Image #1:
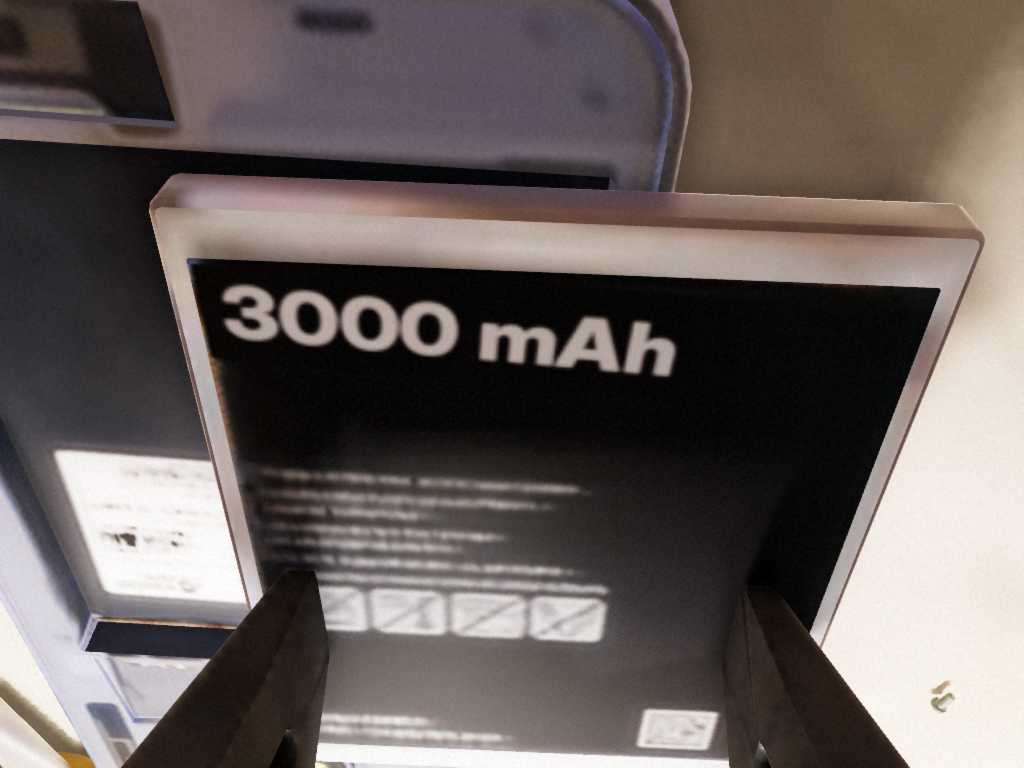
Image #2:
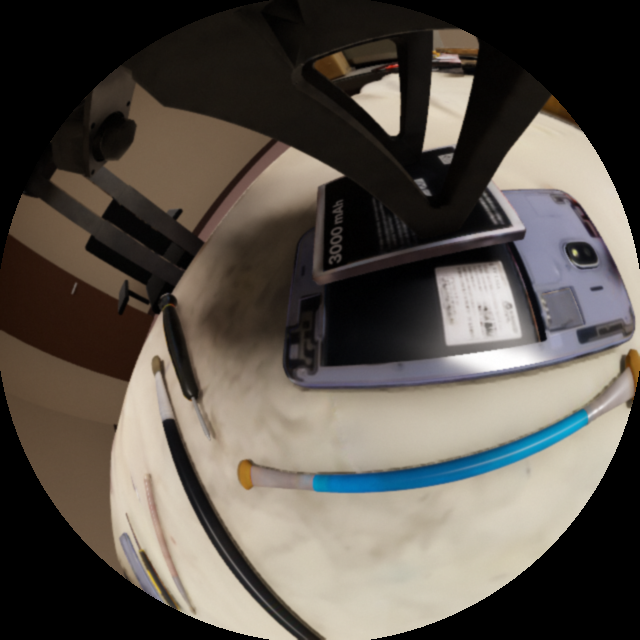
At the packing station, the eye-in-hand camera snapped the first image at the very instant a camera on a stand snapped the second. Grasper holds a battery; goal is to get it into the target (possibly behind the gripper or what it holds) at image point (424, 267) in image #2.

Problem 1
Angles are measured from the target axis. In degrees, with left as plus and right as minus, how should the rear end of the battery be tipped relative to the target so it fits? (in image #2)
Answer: -4°
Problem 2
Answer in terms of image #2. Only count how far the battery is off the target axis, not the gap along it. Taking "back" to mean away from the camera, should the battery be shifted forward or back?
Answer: forward
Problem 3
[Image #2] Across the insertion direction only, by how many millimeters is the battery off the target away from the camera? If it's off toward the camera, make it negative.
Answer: +29.3 mm
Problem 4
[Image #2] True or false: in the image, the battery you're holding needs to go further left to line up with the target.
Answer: False
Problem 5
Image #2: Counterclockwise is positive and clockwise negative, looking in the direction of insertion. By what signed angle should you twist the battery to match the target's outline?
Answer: -2°
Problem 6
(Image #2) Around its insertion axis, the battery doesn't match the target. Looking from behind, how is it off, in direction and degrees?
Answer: Counter-clockwise by 2°
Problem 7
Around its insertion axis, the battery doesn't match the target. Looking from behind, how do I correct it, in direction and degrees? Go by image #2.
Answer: Clockwise by 2°
